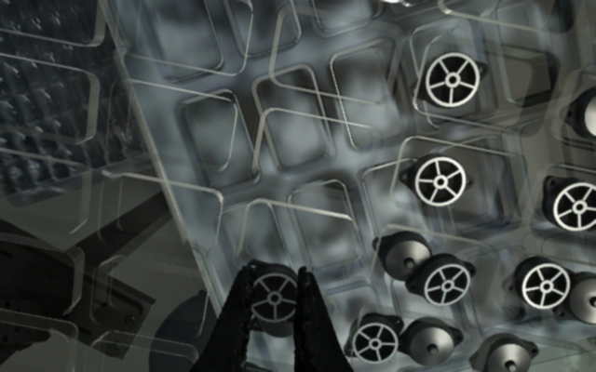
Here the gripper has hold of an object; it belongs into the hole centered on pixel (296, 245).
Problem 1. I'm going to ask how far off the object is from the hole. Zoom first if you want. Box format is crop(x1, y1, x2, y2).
crop(140, 72, 440, 372)
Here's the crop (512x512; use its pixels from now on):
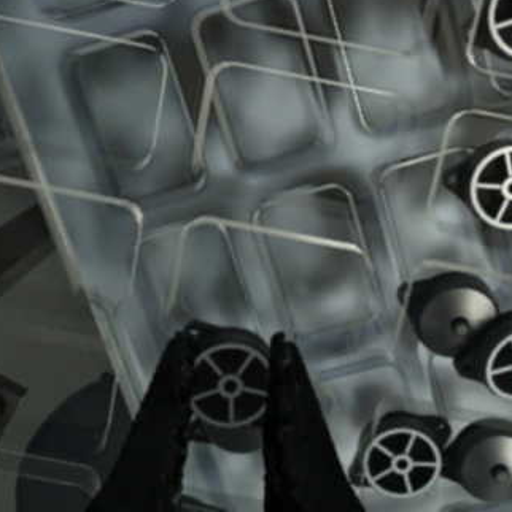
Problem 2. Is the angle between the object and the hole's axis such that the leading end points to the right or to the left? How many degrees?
Left, 6°
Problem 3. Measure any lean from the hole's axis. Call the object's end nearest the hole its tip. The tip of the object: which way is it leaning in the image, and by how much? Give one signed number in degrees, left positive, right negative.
6°
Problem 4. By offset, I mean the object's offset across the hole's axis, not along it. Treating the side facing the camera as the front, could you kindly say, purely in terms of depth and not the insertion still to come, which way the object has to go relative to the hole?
Toward the front
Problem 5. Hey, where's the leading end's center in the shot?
(229, 371)
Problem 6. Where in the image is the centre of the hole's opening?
(268, 296)
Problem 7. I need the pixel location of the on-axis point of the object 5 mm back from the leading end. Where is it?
(230, 382)
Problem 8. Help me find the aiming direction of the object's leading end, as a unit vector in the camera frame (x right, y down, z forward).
[-0.08, -0.18, 0.98]
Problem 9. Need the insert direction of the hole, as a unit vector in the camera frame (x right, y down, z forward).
[0.03, -0.21, 0.98]
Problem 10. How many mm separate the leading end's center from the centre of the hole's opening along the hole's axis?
8.7 mm
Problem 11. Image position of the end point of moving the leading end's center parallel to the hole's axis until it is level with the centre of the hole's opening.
(232, 353)
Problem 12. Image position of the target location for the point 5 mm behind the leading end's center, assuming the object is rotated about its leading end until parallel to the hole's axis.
(227, 383)
